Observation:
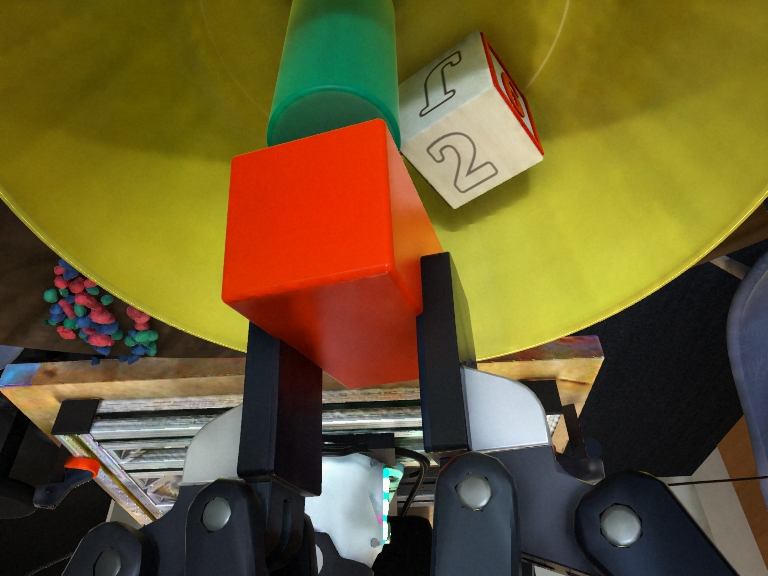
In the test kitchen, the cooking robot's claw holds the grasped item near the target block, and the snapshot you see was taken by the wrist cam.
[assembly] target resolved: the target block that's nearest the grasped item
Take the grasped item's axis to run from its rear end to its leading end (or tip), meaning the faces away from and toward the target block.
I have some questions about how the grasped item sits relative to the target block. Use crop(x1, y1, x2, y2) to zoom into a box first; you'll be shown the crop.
crop(160, 0, 550, 390)
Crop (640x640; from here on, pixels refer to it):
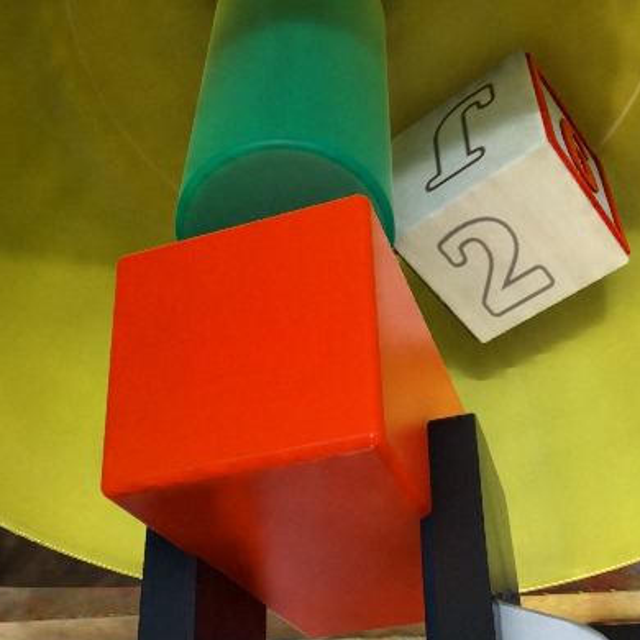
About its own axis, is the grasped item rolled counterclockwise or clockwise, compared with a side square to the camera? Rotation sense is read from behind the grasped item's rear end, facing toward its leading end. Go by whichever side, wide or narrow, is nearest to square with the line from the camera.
Counterclockwise
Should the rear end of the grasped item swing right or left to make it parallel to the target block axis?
Left
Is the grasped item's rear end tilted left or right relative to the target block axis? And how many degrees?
3° right
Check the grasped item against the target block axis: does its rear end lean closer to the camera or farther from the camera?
Farther
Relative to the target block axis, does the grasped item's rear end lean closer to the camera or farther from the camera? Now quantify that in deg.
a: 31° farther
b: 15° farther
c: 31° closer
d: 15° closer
b
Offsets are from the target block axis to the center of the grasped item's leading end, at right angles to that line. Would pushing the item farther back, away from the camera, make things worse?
Yes
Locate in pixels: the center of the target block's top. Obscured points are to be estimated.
(285, 242)
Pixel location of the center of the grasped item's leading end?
(327, 356)
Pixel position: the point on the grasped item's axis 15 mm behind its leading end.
(332, 458)
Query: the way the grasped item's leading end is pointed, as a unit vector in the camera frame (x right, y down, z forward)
[-0.06, -0.91, 0.42]
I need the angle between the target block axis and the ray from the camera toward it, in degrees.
37
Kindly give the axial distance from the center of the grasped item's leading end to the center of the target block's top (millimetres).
8
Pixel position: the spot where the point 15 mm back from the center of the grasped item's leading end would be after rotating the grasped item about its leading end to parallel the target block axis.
(326, 441)
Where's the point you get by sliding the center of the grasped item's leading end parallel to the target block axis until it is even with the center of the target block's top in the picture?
(327, 313)
